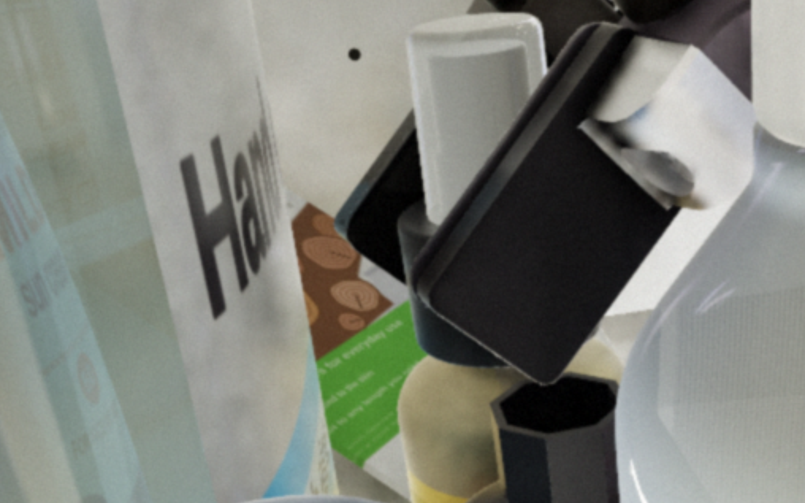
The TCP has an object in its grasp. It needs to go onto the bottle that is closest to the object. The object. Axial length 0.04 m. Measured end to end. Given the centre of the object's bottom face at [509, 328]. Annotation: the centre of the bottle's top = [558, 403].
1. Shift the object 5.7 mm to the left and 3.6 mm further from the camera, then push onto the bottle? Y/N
No. That move goes the wrong way. Move the object 5.7 mm to the right and 3.6 mm further from the camera. Then push it straight on.
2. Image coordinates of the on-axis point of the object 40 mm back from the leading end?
[473, 23]
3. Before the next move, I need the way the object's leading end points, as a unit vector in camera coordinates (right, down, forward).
[0.10, 0.89, 0.44]
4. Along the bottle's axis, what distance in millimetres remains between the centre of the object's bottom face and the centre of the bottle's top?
14.2 mm
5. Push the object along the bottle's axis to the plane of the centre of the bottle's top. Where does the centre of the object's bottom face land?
[520, 419]
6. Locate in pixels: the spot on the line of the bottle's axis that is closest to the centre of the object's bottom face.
[549, 313]
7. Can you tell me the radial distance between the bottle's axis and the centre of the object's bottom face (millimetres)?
6.8 mm
